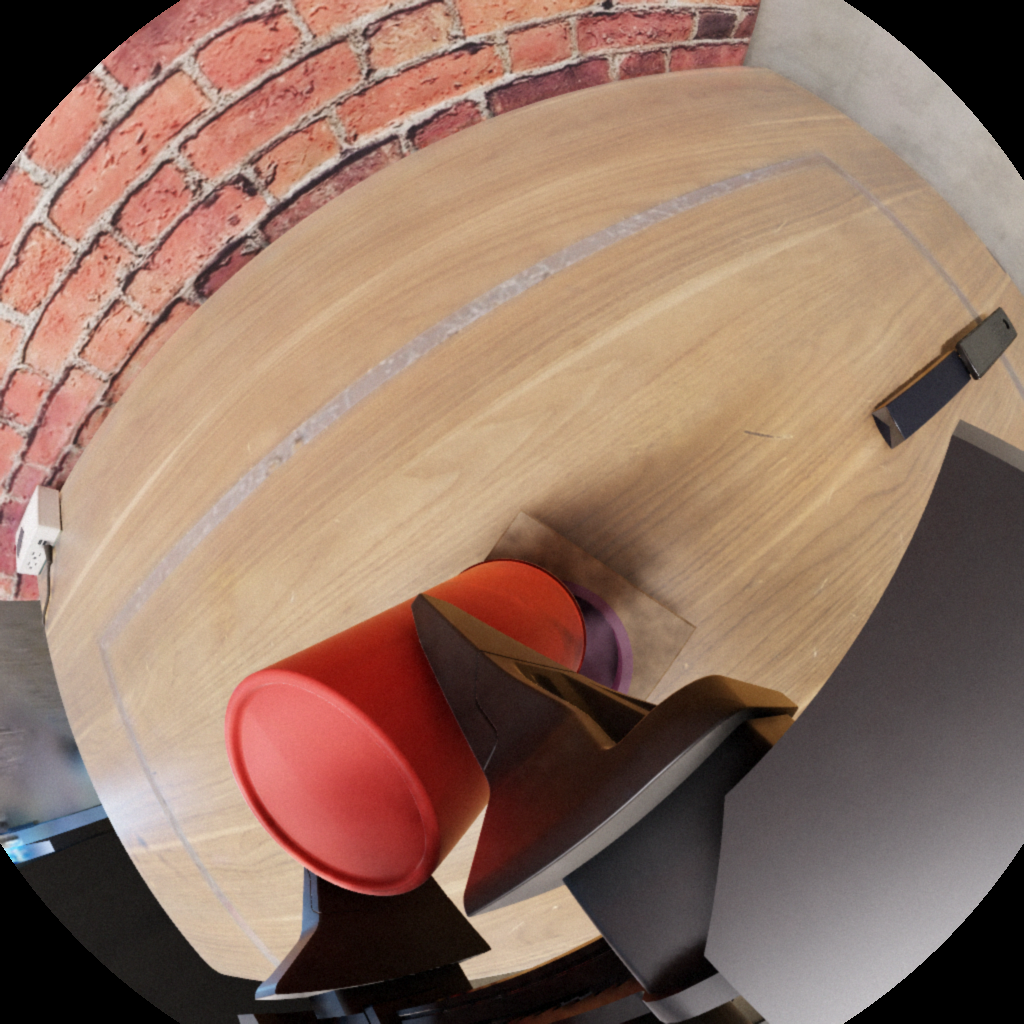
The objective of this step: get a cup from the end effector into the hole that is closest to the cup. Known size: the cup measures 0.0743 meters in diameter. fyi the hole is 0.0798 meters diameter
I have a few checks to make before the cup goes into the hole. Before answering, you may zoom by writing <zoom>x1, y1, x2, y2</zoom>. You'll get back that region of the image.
<zoom>210, 340, 750, 880</zoom>
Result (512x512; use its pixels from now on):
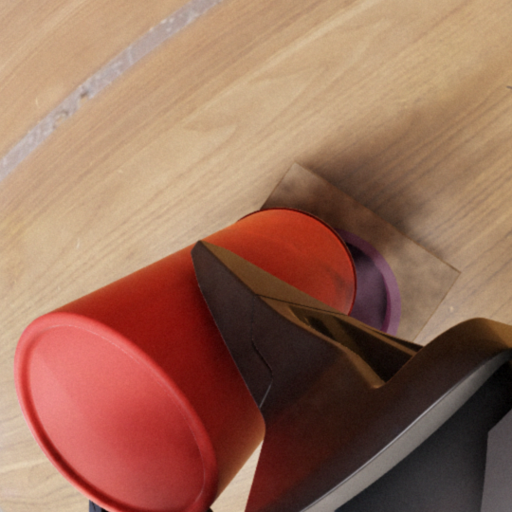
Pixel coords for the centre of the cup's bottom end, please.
[281, 281]
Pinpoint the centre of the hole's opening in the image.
[315, 310]
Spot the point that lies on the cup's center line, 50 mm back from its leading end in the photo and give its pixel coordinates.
[247, 312]
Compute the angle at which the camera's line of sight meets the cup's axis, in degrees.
21°
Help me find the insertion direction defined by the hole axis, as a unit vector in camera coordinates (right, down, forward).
[0.15, 0.16, 0.98]
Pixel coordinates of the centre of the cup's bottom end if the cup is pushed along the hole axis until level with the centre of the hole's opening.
[286, 277]
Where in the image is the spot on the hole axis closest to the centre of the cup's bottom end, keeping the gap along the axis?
[313, 316]
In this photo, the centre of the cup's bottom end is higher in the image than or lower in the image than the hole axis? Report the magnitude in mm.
Higher, 17.3 mm
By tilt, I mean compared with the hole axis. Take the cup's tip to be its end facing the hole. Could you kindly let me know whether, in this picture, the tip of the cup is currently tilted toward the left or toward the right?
The tip is tilted toward the right.
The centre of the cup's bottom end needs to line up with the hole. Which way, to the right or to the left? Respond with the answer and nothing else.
Right
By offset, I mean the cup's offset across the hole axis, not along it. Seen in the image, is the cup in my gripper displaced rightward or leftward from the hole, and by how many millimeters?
Leftward, 15.6 mm
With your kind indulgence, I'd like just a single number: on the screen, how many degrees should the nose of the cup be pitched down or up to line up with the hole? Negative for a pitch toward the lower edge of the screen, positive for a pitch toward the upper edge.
-6°
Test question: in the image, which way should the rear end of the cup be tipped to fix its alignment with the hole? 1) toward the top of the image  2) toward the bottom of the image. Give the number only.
1
